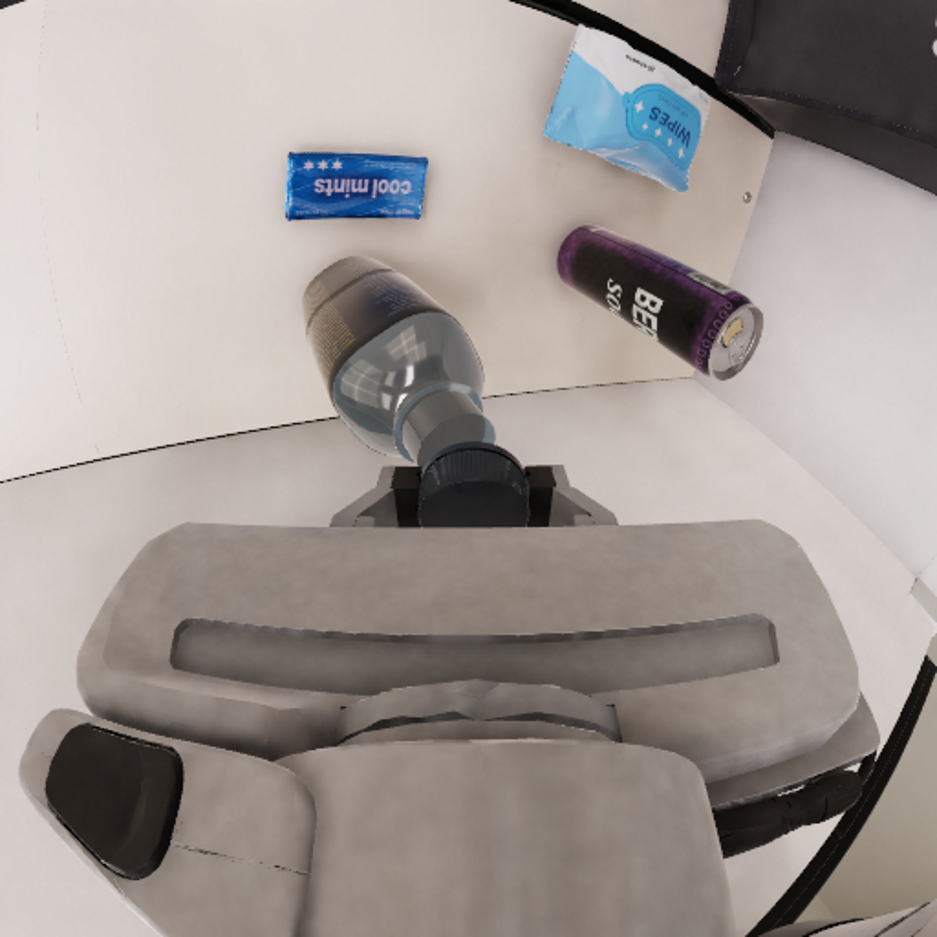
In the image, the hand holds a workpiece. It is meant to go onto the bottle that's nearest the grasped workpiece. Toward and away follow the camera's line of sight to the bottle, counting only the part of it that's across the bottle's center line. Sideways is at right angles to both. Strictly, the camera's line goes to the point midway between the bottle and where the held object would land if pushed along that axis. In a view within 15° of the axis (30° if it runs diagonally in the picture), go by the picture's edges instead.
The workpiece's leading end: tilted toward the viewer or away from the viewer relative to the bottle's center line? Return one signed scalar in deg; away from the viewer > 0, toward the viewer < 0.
16
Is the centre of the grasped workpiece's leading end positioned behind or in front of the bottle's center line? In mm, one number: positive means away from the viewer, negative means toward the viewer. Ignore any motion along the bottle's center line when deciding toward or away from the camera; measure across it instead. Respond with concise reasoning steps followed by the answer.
Leading end at (473, 484), bottle at (457, 450)
Gap along the axis ≈ 12.1 mm
Pushed straight on, it lands at (459, 464)
Its miss has a component of 12.4 px away from the viewer
Scale that way ≈ 1.76 px/mm
Offset = 12.4 / 1.76 = 7.0 mm
So: 7.0
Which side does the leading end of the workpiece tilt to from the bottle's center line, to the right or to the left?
right
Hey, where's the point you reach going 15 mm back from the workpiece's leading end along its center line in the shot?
(473, 512)
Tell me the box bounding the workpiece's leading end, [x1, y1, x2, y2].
[420, 441, 525, 520]
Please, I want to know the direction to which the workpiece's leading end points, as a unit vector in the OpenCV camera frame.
[0.00, -0.63, 0.77]
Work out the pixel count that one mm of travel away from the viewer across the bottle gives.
1.8
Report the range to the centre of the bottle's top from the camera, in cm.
17.6 cm
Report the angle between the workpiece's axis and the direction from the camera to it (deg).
41°
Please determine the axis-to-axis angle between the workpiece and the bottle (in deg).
27°
